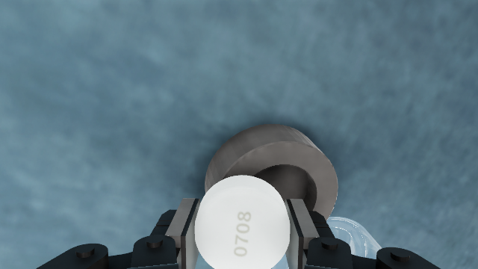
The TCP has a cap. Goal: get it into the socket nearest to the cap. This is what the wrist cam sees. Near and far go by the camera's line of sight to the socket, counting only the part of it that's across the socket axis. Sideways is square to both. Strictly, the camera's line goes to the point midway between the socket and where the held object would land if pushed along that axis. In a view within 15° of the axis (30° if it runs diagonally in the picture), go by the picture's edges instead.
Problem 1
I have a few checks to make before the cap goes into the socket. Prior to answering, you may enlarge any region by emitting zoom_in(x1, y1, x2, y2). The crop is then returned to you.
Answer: zoom_in(110, 29, 350, 269)
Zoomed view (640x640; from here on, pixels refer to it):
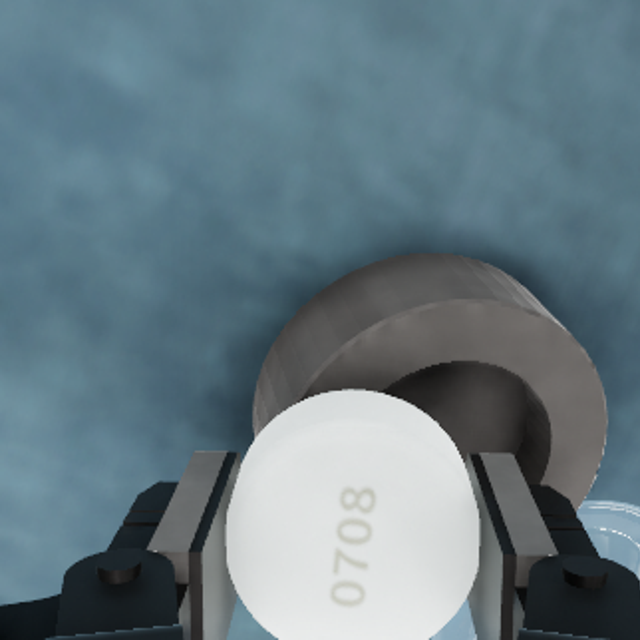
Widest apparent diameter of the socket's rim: 226 px
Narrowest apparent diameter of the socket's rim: 180 px
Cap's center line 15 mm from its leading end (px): [352, 542]
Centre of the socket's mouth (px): [446, 461]
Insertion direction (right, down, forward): [-0.23, -0.39, 0.89]
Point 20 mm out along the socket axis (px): [490, 537]
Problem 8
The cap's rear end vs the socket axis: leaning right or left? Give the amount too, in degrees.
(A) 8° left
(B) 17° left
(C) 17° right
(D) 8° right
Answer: A
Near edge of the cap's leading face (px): [306, 396]
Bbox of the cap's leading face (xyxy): [237, 387, 468, 605]
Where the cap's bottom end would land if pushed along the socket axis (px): [343, 475]
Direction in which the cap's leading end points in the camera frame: [0.01, -0.19, 0.98]
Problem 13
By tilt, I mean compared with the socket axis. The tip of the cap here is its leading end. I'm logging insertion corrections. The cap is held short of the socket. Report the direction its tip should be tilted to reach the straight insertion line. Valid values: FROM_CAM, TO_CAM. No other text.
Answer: TO_CAM
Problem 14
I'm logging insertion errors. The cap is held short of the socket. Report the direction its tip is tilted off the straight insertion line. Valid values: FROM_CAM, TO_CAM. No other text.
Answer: FROM_CAM
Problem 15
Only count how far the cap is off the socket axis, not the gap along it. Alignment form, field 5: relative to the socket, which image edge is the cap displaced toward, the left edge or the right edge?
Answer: Left edge
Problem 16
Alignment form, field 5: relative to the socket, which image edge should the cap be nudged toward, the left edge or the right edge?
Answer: Right edge
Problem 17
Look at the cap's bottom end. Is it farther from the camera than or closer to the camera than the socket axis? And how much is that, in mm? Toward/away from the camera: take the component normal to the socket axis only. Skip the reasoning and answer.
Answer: Closer, 7.0 mm
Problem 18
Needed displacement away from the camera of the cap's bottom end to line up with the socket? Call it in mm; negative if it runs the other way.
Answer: +7.0
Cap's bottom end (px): [353, 499]
